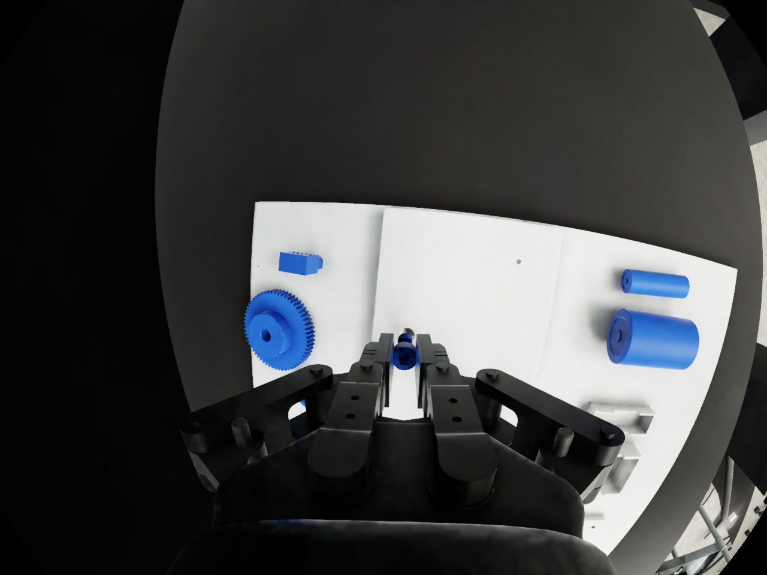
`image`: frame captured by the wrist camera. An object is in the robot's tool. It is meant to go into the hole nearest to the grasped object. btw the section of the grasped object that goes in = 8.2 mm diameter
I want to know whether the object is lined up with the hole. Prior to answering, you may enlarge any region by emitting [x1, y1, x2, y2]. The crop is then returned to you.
[340, 270, 440, 370]
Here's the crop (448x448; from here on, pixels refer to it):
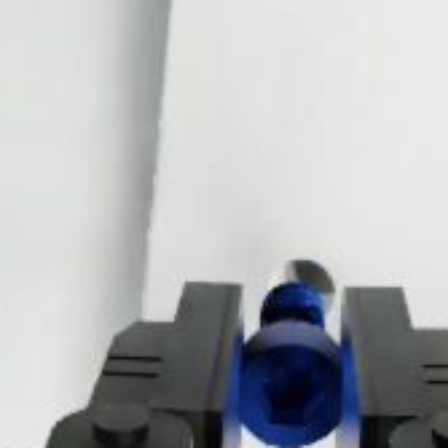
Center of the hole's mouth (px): [301, 291]
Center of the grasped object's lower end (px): [292, 310]
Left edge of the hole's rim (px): [269, 288]
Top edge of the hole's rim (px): [302, 259]
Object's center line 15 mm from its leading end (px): [291, 353]
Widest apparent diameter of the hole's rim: 66 px
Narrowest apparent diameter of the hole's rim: 61 px
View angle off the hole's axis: 21 deg
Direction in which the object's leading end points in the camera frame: [0.08, -0.18, 0.98]
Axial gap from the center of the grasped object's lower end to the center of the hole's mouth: 9 mm
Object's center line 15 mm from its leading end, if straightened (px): [263, 347]
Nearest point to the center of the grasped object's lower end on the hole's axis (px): [286, 309]
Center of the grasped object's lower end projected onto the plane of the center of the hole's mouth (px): [307, 292]

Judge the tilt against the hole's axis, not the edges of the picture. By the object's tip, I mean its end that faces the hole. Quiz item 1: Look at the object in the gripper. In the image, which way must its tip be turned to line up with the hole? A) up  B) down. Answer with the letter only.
B

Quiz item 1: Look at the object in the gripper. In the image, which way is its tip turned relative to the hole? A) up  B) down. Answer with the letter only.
A

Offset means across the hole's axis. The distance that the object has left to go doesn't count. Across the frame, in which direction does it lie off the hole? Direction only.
right

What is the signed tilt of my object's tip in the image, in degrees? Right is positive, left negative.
-13°

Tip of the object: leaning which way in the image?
Left
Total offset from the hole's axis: 1 mm
